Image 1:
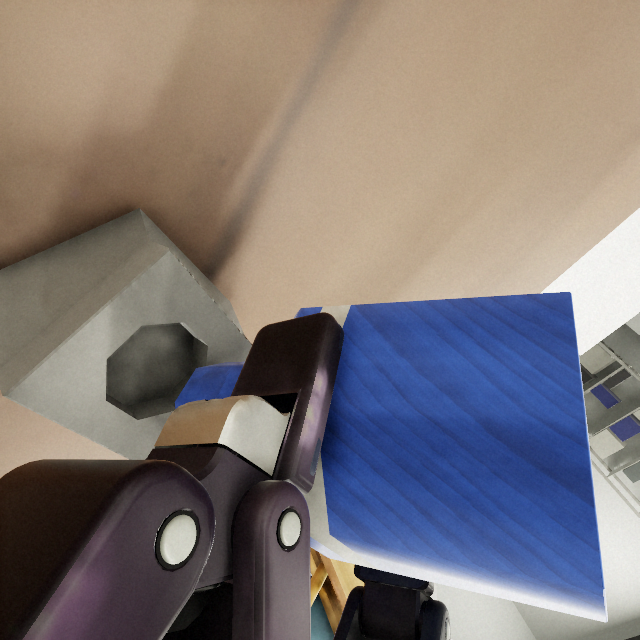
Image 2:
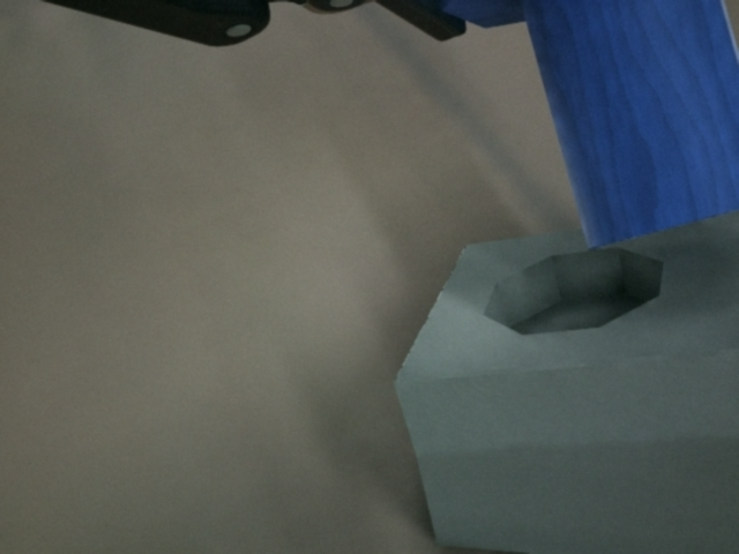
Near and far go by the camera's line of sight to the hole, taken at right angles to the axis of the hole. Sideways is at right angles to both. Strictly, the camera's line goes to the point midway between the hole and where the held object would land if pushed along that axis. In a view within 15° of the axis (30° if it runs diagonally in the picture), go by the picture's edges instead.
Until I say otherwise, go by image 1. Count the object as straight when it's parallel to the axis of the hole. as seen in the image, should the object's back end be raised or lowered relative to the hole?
it should be lowered.
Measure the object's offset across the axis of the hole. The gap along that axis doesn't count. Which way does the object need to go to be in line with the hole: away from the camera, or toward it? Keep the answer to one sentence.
It needs to go toward the camera.
